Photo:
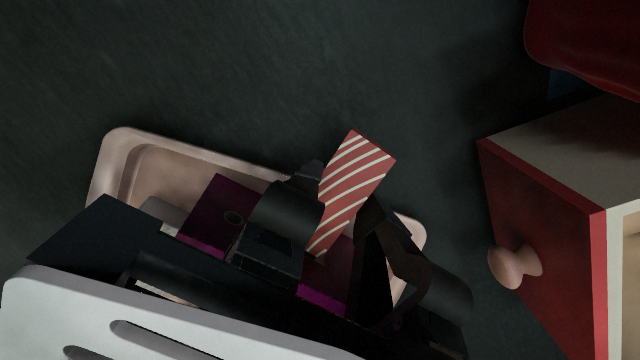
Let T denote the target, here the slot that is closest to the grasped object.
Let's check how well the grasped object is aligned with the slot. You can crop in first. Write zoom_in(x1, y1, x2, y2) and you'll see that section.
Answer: zoom_in(170, 120, 360, 310)
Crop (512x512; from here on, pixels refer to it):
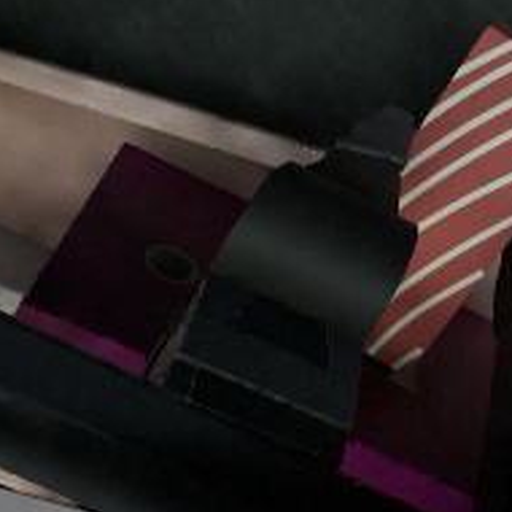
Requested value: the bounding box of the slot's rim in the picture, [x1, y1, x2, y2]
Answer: [290, 306, 405, 385]
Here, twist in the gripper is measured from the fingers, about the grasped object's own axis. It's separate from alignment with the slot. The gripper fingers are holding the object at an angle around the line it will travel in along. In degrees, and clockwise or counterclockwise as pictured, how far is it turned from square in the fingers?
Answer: 10 degrees, clockwise
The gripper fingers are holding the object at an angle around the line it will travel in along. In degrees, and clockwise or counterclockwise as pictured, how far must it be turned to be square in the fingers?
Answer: 10 degrees, counterclockwise
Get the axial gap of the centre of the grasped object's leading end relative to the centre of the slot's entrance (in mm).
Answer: 3.0 mm
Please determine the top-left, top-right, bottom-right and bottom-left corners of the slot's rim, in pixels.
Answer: (294, 306), (404, 357), (405, 385), (290, 333)
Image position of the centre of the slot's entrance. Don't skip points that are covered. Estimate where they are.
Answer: (349, 345)
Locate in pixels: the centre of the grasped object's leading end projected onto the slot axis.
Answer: (356, 336)
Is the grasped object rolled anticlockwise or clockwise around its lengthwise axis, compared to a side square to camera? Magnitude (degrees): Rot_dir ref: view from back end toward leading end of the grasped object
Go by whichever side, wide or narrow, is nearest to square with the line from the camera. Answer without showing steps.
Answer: Anticlockwise, 8°
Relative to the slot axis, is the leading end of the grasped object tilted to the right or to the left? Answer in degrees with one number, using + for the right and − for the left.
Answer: -1
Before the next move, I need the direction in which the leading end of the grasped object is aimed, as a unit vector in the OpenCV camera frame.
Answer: [-0.52, 0.77, 0.36]
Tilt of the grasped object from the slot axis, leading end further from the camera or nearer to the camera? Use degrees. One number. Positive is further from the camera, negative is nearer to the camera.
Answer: 0
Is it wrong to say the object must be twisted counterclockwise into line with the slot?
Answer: No
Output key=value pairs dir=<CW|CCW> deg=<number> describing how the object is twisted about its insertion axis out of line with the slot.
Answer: dir=CW deg=12
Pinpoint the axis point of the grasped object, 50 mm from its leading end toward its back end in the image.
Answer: (483, 154)
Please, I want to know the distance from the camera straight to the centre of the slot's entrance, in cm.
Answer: 19.5 cm
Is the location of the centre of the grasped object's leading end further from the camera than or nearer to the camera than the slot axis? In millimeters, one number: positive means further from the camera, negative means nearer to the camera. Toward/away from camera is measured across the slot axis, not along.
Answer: 0.8
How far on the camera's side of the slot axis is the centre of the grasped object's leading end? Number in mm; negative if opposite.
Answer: -0.8
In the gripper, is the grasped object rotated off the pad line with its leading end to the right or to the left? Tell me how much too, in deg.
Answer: 0°
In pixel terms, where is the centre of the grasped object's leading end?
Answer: (355, 333)
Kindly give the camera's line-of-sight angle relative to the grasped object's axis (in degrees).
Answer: 58°
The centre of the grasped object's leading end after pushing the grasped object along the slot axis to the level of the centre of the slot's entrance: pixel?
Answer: (349, 343)
